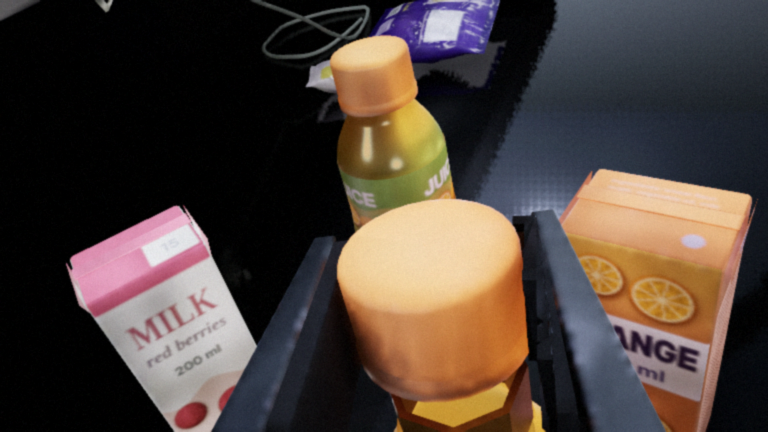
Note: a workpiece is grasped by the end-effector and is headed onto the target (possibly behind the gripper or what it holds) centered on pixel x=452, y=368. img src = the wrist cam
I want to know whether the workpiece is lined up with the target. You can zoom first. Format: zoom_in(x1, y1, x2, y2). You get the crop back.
zoom_in(310, 162, 580, 432)
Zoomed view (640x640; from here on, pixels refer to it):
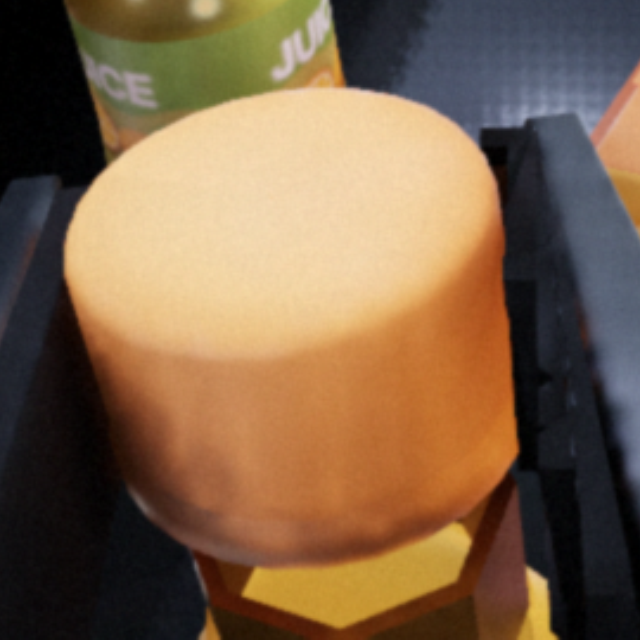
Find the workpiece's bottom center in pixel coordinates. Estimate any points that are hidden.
[318, 403]
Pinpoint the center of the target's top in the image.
[338, 490]
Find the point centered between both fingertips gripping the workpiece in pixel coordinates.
[304, 265]
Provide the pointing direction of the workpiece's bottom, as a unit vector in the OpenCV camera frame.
[0.22, 0.83, 0.52]
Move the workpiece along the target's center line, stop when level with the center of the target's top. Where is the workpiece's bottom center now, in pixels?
[328, 453]
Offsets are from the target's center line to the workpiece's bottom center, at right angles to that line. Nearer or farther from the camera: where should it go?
nearer
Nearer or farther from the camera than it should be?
farther
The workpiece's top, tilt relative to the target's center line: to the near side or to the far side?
far side
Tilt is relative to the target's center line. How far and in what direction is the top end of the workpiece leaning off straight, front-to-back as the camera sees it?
5° away from the camera
